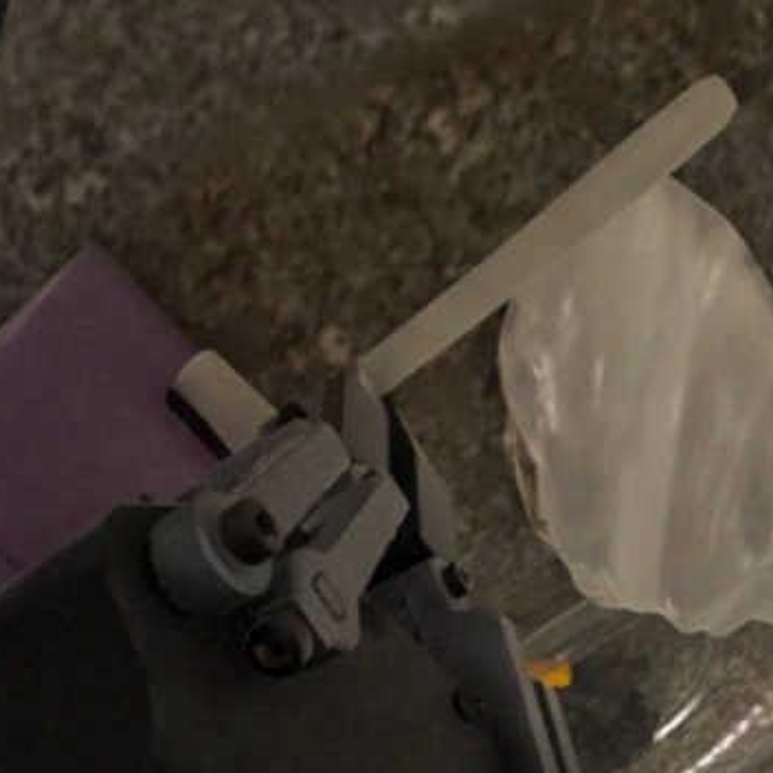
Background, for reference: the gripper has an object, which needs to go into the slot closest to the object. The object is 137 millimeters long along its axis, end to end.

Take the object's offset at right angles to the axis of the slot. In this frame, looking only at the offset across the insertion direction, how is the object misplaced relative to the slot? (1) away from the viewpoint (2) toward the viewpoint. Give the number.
2

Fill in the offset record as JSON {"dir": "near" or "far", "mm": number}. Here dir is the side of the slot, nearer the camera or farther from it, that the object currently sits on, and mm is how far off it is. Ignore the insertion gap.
{"dir": "near", "mm": 11}
